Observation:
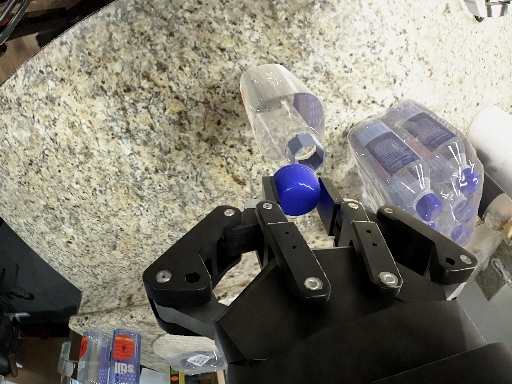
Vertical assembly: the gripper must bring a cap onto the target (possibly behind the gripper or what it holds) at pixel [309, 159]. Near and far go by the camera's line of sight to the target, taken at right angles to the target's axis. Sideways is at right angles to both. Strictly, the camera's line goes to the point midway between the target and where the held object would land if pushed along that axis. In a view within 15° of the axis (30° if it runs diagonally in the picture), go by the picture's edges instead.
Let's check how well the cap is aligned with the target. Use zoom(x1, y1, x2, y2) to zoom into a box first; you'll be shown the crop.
zoom(220, 100, 360, 240)
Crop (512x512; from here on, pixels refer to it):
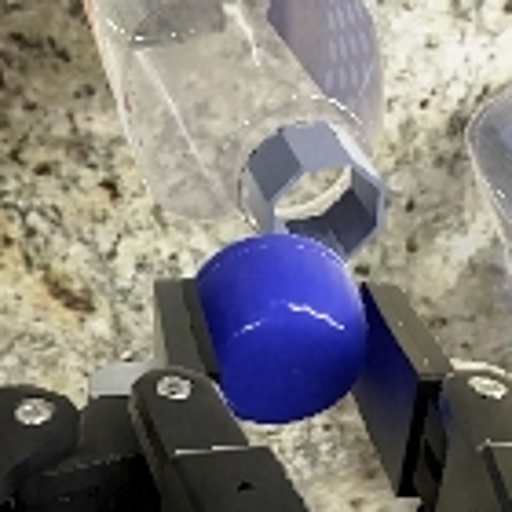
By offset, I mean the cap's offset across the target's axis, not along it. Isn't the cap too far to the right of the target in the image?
No
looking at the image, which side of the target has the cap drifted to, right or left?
left
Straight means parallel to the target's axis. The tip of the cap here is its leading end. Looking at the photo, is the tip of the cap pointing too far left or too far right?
It's pointing too far right.
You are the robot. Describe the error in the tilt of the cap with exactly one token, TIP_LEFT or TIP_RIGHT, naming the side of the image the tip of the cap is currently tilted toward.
TIP_RIGHT
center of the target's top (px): (327, 216)
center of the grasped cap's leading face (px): (268, 297)
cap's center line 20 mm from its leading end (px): (285, 373)
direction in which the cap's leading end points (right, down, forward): [-0.04, -0.67, 0.74]
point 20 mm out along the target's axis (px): (360, 274)
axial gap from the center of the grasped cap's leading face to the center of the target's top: 17.9 mm
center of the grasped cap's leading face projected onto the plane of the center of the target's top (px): (244, 243)
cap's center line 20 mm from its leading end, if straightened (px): (298, 368)
